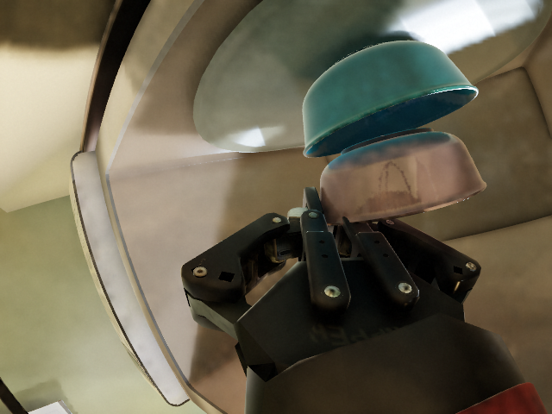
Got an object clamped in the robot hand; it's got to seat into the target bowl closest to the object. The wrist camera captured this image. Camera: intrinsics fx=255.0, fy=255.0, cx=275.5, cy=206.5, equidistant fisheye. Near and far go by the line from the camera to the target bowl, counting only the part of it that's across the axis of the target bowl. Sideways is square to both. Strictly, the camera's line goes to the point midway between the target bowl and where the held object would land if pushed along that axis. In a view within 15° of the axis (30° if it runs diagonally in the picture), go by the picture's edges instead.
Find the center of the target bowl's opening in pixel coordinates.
[392, 126]

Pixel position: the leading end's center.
[386, 141]

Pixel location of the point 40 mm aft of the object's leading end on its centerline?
[401, 200]

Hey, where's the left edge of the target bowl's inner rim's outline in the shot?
[312, 157]

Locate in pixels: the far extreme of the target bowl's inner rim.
[394, 135]

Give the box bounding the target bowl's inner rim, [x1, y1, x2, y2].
[306, 88, 474, 156]

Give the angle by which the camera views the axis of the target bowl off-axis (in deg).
82°

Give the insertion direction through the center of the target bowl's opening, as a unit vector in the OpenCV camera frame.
[-0.32, -0.95, 0.00]

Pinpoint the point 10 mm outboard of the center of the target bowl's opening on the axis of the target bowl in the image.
[398, 141]

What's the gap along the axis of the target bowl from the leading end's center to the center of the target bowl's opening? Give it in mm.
6.3 mm

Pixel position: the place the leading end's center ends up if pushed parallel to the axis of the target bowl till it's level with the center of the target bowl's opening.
[383, 132]

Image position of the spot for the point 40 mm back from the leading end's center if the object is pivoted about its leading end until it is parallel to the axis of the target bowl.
[406, 199]

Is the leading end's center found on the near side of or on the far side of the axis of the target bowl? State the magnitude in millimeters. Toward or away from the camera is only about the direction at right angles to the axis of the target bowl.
Can't tell exactly from this view: somewhere between 1.0 mm to the far side and 19.0 mm to the far side. A closer look or another angle would help.

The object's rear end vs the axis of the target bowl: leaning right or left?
left

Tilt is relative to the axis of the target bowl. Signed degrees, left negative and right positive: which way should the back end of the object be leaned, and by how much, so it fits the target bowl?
+5°
